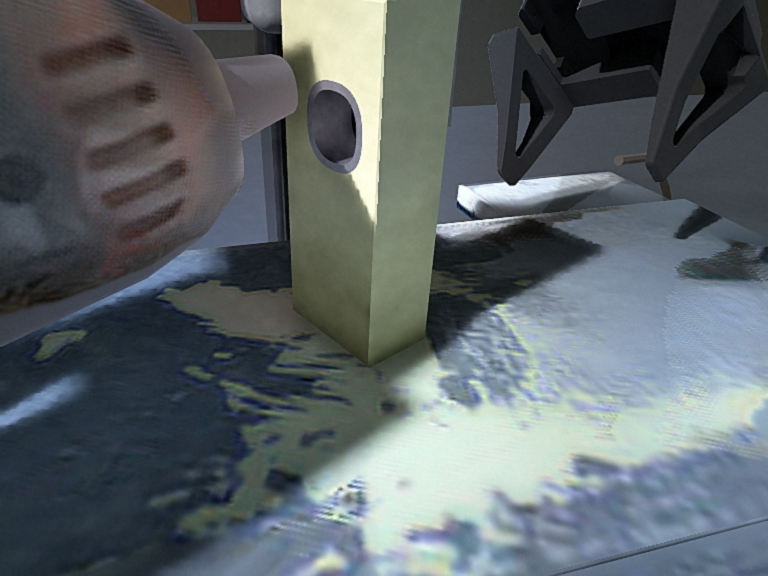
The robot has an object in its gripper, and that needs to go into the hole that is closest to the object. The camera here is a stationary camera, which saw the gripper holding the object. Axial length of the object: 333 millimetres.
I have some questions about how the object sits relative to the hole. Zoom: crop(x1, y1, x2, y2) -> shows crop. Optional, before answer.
crop(40, 0, 510, 470)
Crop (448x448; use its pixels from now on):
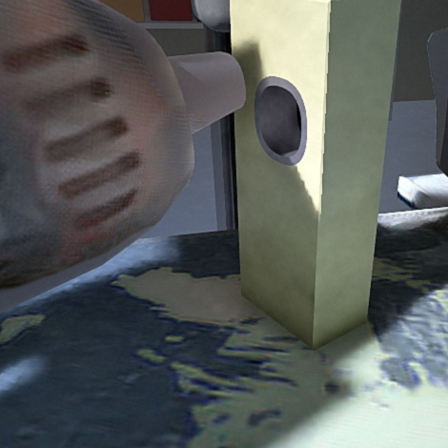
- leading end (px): [227, 80]
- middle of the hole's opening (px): [279, 121]
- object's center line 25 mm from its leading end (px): [154, 103]
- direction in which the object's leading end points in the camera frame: [0.68, -0.45, 0.58]
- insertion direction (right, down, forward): [0.74, -0.32, 0.59]
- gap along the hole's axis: 11.0 mm
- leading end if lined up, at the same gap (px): [249, 127]
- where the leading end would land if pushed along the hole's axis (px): [258, 76]
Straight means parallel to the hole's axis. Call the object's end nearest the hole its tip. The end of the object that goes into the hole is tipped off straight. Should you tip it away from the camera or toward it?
toward
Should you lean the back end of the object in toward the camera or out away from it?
away
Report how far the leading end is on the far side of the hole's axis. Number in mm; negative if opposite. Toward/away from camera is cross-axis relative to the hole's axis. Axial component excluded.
7.1
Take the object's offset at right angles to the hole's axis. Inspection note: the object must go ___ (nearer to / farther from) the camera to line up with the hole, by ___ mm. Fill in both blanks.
Nearer to, 7.1 mm
